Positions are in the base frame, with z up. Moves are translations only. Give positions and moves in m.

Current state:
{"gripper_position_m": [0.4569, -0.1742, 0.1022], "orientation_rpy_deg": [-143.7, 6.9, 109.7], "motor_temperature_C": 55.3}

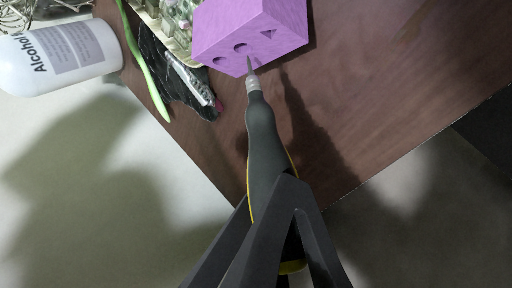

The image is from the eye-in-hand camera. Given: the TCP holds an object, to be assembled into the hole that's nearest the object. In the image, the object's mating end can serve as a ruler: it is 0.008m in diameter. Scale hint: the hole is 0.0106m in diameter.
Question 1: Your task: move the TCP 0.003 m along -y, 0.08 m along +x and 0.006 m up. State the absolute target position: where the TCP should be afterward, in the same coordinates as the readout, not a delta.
[0.5369, -0.1772, 0.1082]
